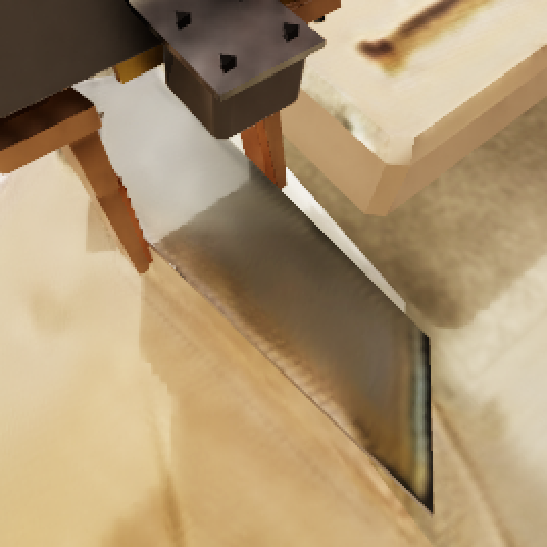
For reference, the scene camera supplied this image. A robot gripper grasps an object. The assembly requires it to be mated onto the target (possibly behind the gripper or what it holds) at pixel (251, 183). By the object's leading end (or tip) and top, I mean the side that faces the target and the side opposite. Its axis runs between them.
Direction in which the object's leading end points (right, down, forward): [0.13, 0.63, 0.77]

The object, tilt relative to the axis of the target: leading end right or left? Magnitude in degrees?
Right, 4 degrees

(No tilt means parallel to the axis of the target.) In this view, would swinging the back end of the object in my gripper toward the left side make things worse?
Yes

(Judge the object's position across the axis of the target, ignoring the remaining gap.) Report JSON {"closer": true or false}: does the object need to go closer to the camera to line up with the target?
{"closer": false}

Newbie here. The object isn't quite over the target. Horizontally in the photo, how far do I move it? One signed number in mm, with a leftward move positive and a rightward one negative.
-15.2 mm

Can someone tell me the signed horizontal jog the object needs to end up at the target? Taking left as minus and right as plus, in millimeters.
+15.2 mm
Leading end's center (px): (208, 223)
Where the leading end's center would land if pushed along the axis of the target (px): (210, 244)
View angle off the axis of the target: 31 degrees

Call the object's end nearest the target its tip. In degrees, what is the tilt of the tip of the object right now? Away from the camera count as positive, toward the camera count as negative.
-8°

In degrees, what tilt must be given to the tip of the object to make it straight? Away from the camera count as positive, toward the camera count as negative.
+8°
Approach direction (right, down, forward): [0.06, 0.52, 0.85]
